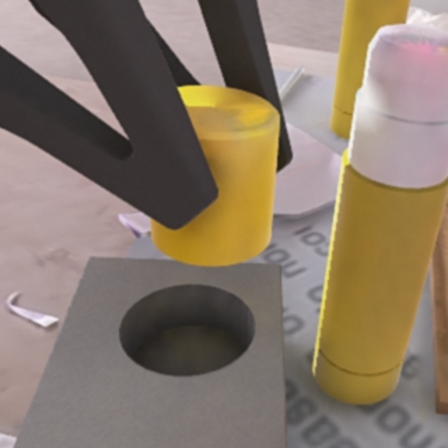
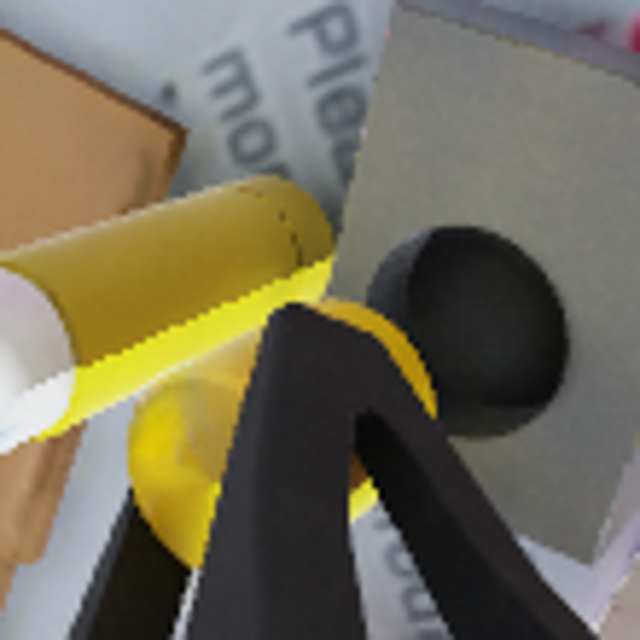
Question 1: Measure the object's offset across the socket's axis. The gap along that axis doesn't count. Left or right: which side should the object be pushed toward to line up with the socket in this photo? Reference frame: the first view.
left

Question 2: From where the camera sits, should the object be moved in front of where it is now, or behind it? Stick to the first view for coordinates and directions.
in front

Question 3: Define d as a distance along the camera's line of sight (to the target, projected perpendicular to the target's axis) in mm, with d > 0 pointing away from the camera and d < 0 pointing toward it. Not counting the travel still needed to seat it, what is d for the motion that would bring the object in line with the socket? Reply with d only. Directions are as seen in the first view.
-3.4

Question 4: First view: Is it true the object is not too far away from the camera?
No

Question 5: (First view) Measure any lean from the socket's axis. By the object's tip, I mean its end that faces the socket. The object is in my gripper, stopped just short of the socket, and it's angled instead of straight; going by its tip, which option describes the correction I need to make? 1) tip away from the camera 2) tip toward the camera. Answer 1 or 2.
1

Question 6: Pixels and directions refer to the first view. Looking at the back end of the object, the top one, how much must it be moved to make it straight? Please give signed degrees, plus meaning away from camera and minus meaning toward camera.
-2°

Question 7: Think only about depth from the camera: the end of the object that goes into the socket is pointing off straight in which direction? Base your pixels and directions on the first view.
Toward the camera
